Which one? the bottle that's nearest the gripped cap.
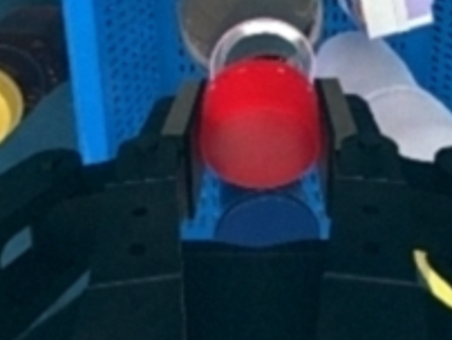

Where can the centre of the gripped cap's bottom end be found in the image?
x=260, y=105
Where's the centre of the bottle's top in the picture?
x=267, y=90
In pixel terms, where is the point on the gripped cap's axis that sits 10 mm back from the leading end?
x=260, y=130
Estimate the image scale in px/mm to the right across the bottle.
3.5
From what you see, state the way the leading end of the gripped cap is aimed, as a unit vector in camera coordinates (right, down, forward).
[-0.01, -0.54, 0.84]
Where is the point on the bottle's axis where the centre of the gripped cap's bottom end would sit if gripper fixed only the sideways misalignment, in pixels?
x=270, y=104
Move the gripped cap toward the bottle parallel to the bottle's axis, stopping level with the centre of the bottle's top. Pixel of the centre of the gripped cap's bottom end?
x=257, y=91
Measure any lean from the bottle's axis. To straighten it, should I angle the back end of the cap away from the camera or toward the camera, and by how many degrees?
Toward the camera, 14 degrees
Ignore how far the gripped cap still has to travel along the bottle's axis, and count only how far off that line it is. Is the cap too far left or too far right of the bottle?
left
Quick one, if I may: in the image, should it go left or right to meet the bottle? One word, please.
right
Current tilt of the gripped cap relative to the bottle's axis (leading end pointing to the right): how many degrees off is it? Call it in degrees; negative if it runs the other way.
+7
